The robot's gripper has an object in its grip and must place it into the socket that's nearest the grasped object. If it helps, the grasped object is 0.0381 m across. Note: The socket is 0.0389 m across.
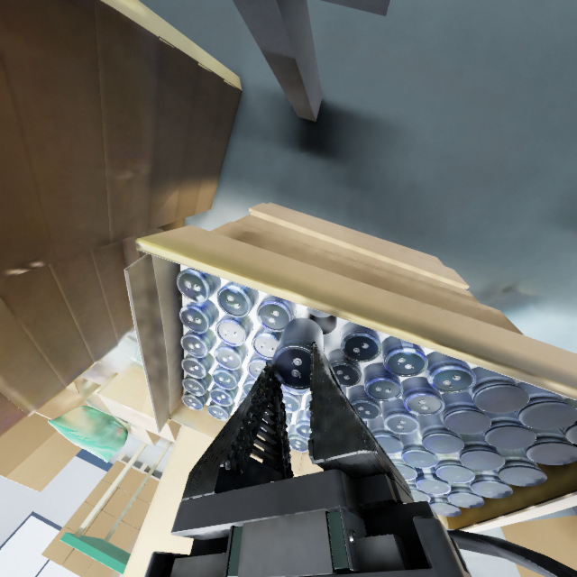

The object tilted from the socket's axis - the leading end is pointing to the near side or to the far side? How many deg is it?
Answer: far side, 13°
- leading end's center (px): [303, 335]
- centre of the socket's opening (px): [318, 320]
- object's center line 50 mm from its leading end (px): [296, 368]
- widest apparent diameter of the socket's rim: 37 px
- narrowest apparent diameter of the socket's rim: 29 px
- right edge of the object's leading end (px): [322, 339]
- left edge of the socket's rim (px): [300, 317]
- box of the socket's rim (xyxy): [300, 305, 337, 335]
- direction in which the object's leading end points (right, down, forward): [0.17, -0.25, 0.95]
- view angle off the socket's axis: 37°
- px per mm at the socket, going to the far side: 0.8
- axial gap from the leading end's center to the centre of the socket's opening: 2.7 cm
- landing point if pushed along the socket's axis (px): [306, 318]
